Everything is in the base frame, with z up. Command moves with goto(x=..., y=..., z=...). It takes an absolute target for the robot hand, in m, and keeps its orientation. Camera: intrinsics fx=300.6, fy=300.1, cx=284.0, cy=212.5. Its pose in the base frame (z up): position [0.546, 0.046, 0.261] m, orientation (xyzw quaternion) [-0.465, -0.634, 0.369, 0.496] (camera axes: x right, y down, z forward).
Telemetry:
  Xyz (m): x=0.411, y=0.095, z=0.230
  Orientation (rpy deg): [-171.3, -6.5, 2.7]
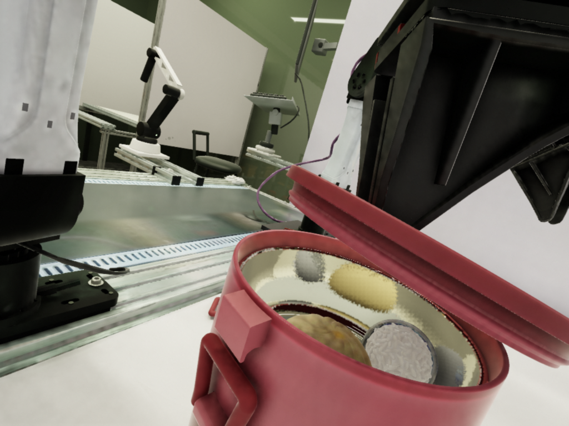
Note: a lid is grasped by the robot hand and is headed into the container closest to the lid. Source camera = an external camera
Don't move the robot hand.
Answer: goto(x=0.411, y=0.095, z=0.230)
